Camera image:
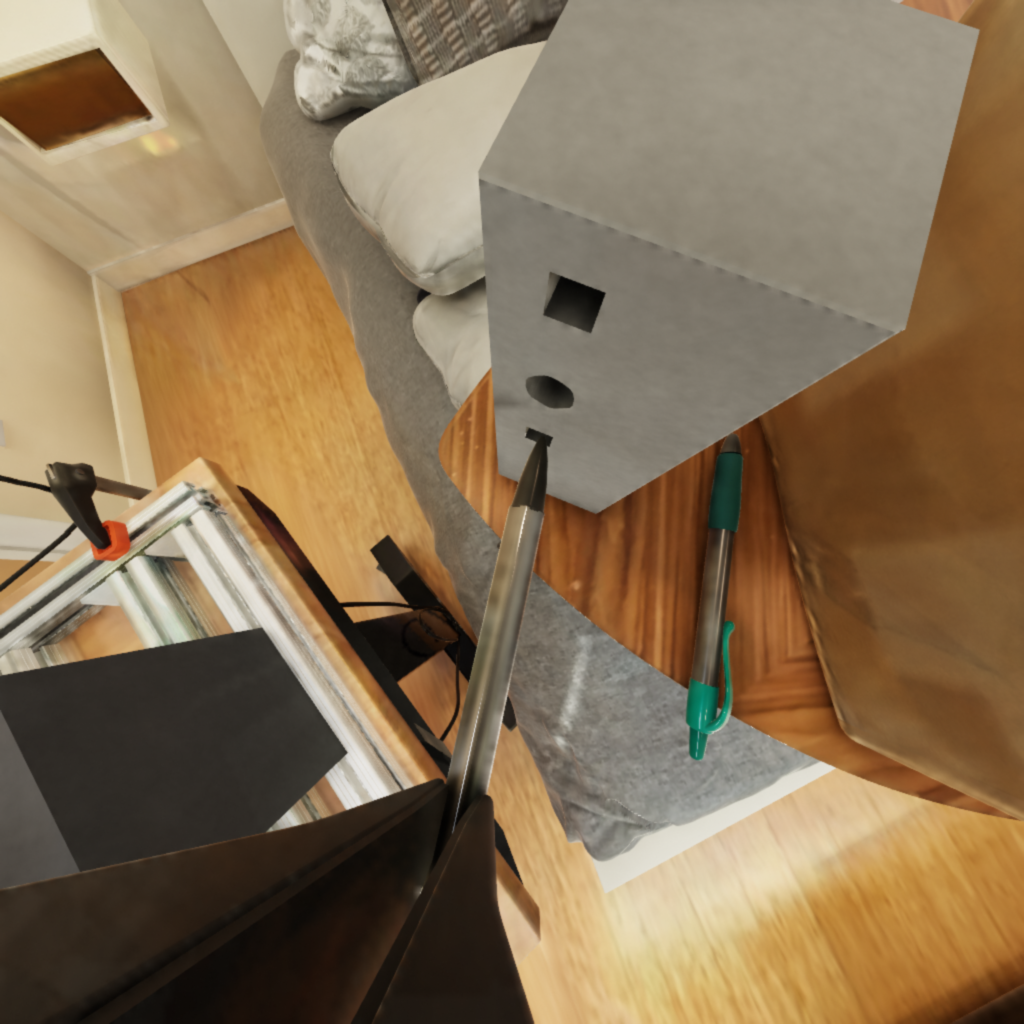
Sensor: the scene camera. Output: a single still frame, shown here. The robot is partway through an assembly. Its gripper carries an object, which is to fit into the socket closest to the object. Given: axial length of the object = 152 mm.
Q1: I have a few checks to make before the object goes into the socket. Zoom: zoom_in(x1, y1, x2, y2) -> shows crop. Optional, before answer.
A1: zoom_in(430, 320, 680, 570)
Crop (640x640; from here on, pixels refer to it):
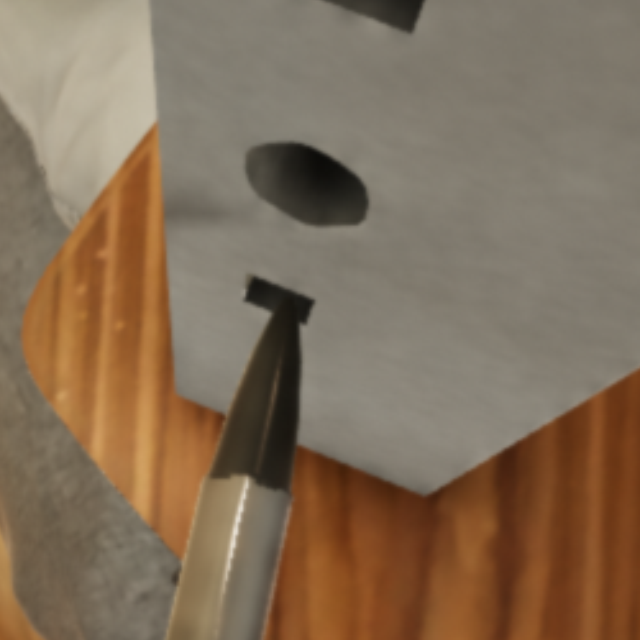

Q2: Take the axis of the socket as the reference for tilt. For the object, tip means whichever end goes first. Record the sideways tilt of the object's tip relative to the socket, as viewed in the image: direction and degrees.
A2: Left, 10°

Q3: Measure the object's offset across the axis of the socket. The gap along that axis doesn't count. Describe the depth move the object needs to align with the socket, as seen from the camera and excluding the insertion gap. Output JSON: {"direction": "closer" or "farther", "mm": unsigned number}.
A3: {"direction": "closer", "mm": 8}

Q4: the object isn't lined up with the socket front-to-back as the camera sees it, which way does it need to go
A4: forward, toward the camera

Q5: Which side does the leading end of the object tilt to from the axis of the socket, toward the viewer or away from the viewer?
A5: away

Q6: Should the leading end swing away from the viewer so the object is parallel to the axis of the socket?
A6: no

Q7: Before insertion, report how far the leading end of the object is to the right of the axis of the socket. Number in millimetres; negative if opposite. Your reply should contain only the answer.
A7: 3

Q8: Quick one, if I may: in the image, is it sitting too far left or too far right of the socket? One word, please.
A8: right

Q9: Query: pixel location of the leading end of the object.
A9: (288, 301)

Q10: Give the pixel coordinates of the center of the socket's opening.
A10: (305, 187)

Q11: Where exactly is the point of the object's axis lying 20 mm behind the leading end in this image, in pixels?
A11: (244, 504)

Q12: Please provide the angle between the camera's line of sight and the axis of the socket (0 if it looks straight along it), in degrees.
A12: 61

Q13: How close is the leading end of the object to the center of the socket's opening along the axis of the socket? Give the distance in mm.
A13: 7 mm

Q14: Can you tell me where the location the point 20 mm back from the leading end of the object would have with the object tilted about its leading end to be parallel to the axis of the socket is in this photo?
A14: (207, 494)

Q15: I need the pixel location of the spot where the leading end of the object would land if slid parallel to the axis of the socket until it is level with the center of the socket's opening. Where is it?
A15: (315, 239)
